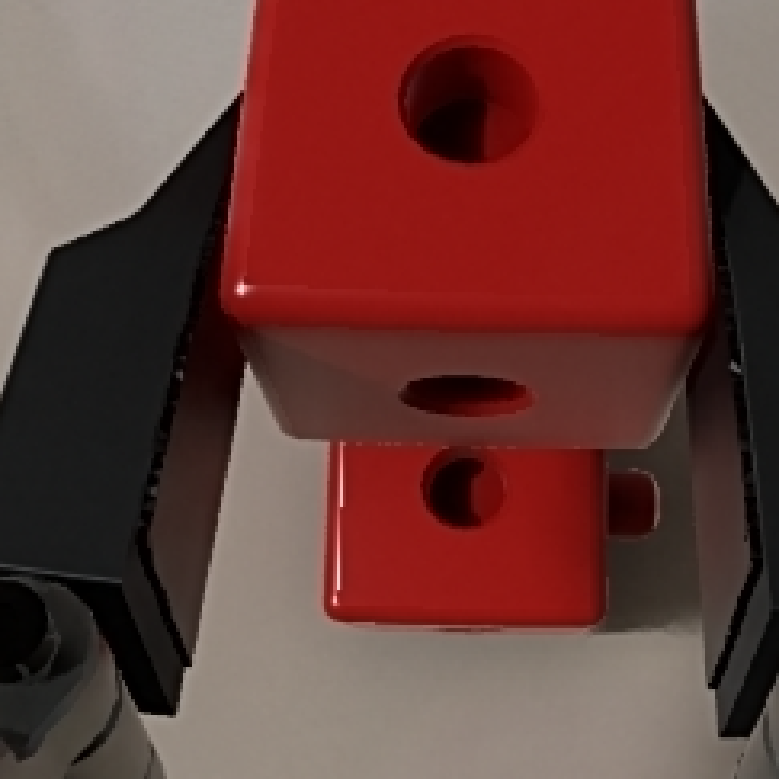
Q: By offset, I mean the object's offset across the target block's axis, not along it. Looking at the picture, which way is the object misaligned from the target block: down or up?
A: Down
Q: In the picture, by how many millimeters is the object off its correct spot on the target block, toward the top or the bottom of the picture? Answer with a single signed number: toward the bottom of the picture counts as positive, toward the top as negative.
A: +3 mm
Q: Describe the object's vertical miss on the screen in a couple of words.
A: Too far down
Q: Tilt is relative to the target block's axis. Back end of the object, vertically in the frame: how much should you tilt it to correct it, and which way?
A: 6°, down
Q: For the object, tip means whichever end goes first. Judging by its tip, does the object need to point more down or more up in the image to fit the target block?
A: up
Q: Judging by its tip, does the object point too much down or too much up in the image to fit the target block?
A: down
